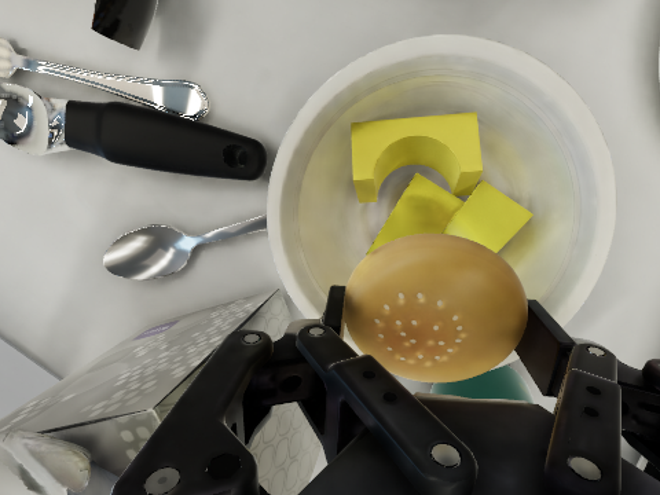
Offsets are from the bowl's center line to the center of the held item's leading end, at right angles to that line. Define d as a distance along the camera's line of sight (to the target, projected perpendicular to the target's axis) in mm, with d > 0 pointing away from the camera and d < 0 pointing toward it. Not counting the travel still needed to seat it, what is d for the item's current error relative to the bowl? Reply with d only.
29.7

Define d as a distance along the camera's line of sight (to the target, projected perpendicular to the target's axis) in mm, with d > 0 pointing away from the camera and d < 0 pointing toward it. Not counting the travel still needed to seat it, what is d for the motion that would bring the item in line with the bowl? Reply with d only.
-29.7

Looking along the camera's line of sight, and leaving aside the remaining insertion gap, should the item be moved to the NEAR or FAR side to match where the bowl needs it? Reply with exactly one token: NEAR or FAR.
NEAR

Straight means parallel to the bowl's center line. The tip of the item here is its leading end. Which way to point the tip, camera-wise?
Away from the camera.
